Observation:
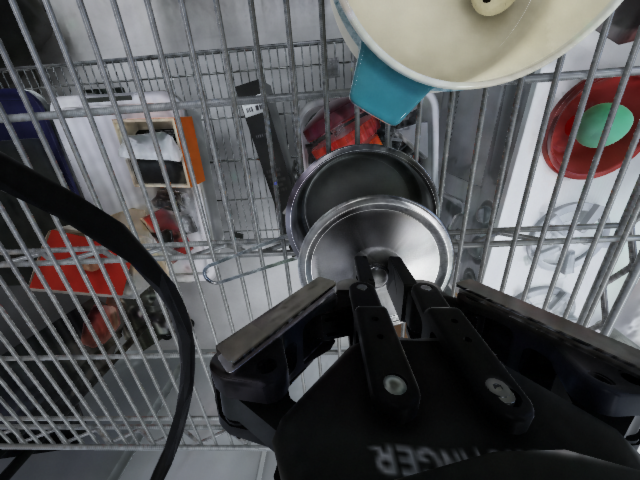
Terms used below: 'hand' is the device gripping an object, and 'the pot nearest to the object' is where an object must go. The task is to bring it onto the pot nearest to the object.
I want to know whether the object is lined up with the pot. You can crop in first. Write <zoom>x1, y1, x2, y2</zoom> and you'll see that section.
<zoom>150, 80, 510, 440</zoom>
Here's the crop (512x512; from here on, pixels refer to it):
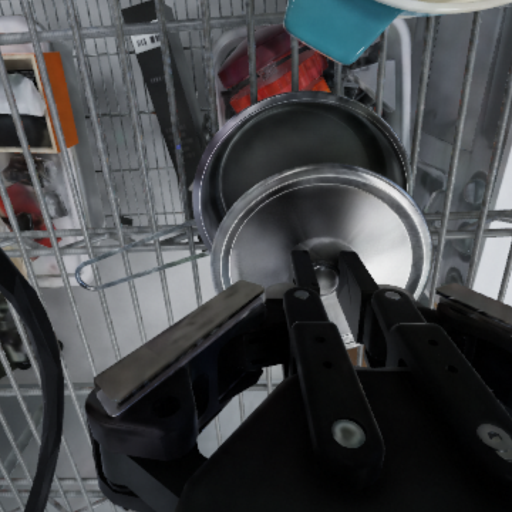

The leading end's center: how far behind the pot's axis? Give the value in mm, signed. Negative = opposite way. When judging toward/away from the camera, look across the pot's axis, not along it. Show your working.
Leading end at (319, 268), pot at (302, 206)
Gap along the axis ≈ 10.8 mm
Pushed straight on, it lands at (315, 257)
Its miss has a component of 52.8 px away from the viewer
Scale that way ≈ 1.93 px/mm
Offset = 52.8 / 1.93 = 27.4 mm
Answer: 27.4

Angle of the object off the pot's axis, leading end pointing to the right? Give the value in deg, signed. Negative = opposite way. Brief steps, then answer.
Leading end at (319, 268)
10 mm back along its center line: (322, 280)
If it were straight, that would be at (322, 280)
The difference has a component of 0.3 px to the left
At about 2.36 px/mm, that's 0.3 / 2.36 = 0.1 mm
Its back end leans asin(0.1 / 10) = 1° that way, so its leading end points to the right
Answer: 1
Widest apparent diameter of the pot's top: 222 px
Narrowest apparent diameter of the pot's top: 204 px
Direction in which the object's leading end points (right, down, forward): [0.05, -0.43, 0.90]
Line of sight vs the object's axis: 33 degrees
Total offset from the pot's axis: 27.4 mm
